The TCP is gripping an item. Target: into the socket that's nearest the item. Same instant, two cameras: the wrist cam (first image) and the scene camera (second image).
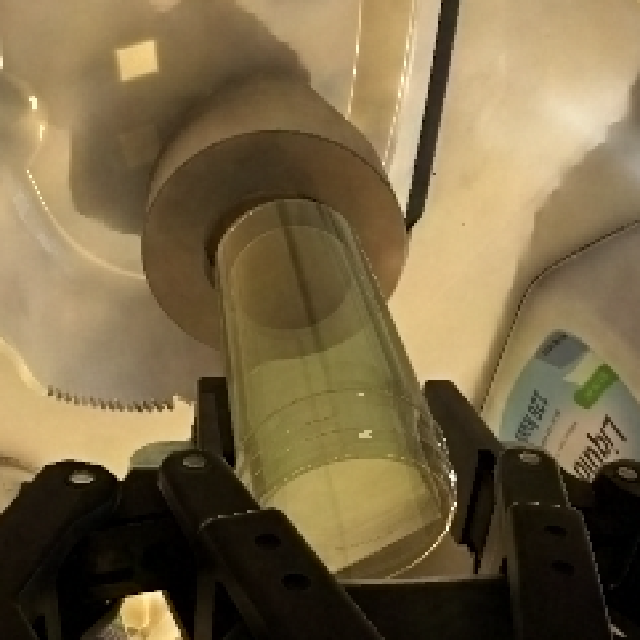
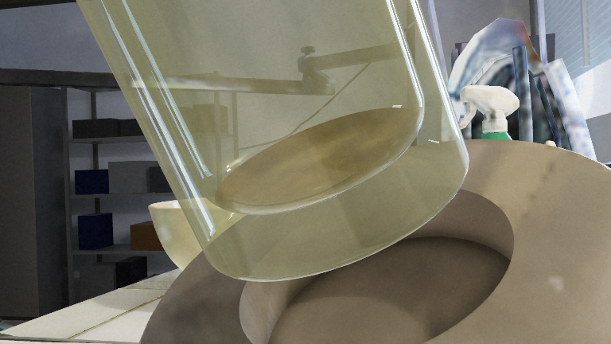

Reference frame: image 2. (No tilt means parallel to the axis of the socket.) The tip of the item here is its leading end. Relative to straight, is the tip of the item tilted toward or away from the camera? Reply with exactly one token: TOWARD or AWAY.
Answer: TOWARD

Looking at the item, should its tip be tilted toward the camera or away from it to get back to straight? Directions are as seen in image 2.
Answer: away

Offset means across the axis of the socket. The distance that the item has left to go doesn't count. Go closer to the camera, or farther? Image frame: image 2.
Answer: Closer.

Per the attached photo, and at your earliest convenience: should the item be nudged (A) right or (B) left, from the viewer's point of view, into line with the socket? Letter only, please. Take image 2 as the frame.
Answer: A
